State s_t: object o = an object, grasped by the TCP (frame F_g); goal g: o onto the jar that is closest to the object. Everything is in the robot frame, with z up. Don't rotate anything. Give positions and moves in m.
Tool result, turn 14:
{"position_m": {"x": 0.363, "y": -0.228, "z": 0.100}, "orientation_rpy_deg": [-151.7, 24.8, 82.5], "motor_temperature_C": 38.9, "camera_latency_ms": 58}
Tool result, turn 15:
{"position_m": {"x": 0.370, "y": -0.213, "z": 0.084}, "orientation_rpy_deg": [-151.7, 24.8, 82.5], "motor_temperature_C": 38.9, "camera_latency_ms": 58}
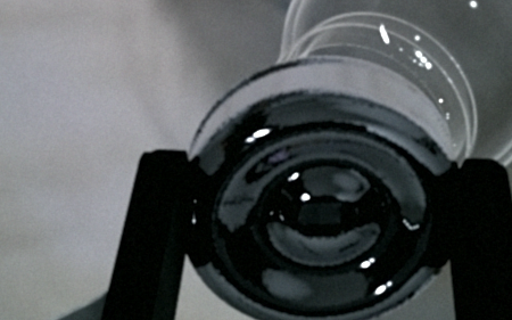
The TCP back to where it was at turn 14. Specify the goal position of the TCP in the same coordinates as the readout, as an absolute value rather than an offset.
{"x": 0.363, "y": -0.228, "z": 0.100}
